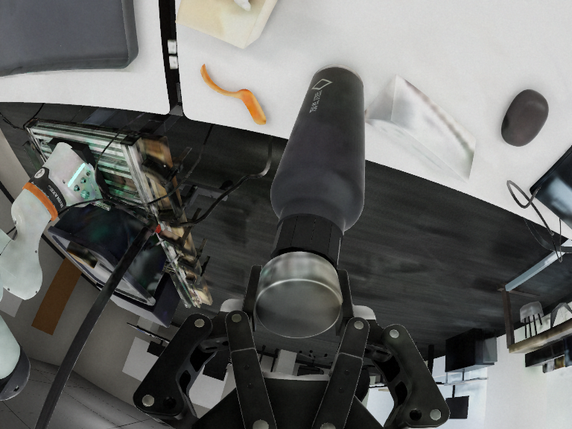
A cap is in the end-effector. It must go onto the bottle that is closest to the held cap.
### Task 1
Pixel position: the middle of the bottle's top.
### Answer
[303, 264]

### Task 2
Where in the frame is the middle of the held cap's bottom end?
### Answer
[298, 284]

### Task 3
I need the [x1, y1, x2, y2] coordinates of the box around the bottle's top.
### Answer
[270, 245, 337, 279]

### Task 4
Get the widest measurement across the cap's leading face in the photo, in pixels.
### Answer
80 px

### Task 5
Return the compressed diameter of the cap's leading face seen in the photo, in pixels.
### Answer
61 px

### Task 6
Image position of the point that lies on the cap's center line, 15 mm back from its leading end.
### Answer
[298, 301]

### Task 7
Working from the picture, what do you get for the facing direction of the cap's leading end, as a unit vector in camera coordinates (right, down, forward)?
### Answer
[0.02, -0.41, 0.91]

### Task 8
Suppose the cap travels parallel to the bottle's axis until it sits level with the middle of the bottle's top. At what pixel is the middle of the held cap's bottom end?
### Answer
[302, 265]

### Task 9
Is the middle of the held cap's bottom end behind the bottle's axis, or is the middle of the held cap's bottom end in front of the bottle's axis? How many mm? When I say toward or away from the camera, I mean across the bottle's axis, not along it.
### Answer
Behind, 2.2 mm

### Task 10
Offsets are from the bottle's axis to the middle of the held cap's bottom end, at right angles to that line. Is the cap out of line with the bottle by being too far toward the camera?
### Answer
No

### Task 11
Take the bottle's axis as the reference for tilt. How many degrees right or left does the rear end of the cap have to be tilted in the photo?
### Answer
9.0° left.

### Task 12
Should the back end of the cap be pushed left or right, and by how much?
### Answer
Left, 9.0°

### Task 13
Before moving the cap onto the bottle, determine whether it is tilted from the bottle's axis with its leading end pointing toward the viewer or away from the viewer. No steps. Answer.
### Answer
Away

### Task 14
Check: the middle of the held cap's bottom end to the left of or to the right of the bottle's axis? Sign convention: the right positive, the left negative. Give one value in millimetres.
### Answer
-0.4
